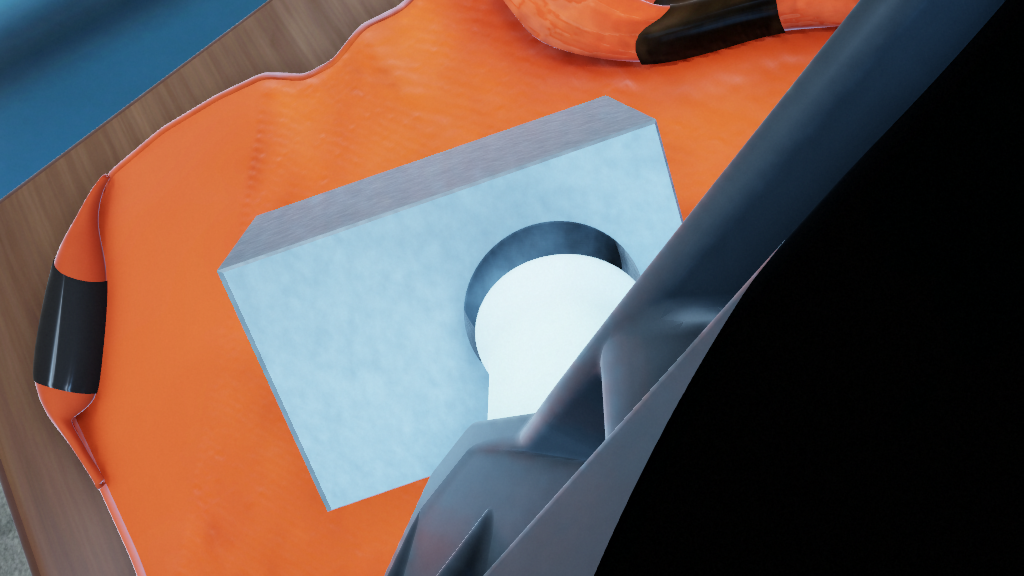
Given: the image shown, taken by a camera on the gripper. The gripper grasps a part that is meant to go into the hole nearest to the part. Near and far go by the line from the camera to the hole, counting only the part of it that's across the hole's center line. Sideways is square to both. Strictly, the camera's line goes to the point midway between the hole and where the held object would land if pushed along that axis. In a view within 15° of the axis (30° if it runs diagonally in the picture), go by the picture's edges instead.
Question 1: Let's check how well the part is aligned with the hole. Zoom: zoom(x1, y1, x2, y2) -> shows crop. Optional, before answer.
zoom(320, 150, 710, 540)
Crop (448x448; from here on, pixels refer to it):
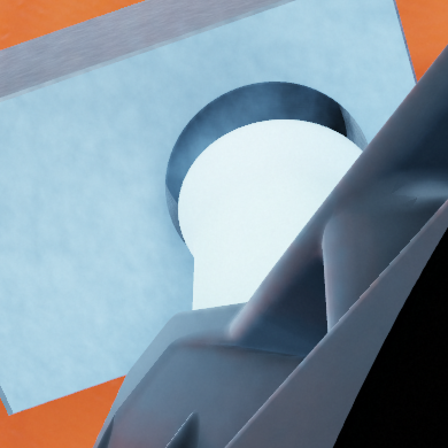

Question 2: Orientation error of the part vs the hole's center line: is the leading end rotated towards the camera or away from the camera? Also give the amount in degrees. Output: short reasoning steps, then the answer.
Leading end at [280, 205]
10 mm back along its center line: [284, 247]
If it were straight, that would be at [292, 231]
The difference has a component of 11.3 px away from the camera
At about 6.78 px/mm, that's 11.3 / 6.78 = 1.7 mm
Its tail end leans asin(1.7 / 10) = 10° that way, so its leading end points towards the camera
Final answer: 10° towards

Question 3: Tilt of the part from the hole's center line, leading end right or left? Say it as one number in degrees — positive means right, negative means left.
11

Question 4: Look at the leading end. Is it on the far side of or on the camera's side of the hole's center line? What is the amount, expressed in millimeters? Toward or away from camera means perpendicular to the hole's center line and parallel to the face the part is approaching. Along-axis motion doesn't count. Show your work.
Leading end at [280, 205], hole at [270, 184]
Gap along the axis ≈ 7.8 mm
Pushed straight in, it lands at [272, 188]
Its miss has a component of 4.2 px away from the camera
Scale that way ≈ 6.18 px/mm
Offset = 4.2 / 6.18 = 0.7 mm
Final answer: 0.7 mm to the far side
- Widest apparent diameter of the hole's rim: 211 px
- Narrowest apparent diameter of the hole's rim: 195 px
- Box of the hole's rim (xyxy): [165, 81, 373, 280]
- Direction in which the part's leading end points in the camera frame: [0.00, -0.52, 0.86]
